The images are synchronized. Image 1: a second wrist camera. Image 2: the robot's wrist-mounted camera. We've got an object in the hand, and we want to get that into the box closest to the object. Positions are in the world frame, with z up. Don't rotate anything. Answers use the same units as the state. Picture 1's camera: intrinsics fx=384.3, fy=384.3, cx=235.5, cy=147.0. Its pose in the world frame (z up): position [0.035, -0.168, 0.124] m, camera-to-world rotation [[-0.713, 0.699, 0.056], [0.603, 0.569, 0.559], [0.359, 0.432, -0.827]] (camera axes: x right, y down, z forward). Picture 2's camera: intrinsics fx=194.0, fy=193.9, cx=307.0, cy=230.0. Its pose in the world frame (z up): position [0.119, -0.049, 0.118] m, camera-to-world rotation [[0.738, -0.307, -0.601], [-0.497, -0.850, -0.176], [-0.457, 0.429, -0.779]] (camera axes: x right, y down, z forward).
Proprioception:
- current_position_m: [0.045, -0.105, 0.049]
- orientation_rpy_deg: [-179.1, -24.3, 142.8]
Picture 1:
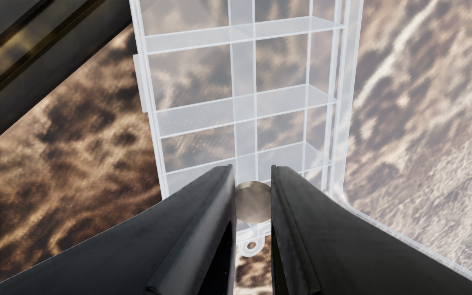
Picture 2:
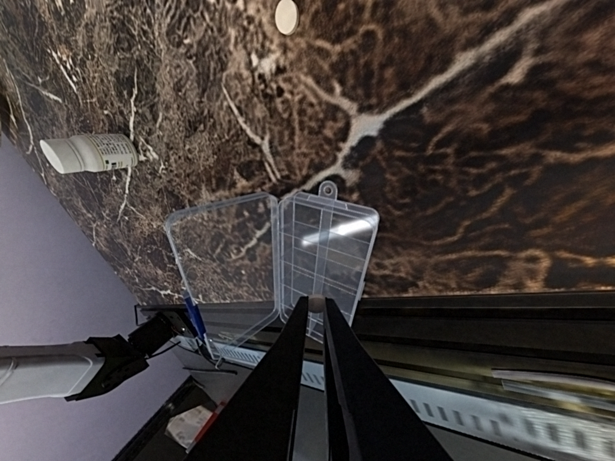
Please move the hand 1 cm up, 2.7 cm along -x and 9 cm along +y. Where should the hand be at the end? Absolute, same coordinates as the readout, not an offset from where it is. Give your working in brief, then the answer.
Now at [0.045, -0.105, 0.049]
Move by [-0.027, 0.090, 0.010]
x: 0.045 - 0.027 = 0.018
y: -0.105 + 0.090 = -0.015
z: 0.049 + 0.010 = 0.059
Final answer: [0.018, -0.015, 0.059]
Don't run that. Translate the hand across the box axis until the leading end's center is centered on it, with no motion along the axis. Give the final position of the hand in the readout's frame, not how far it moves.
[0.034, -0.123, 0.049]
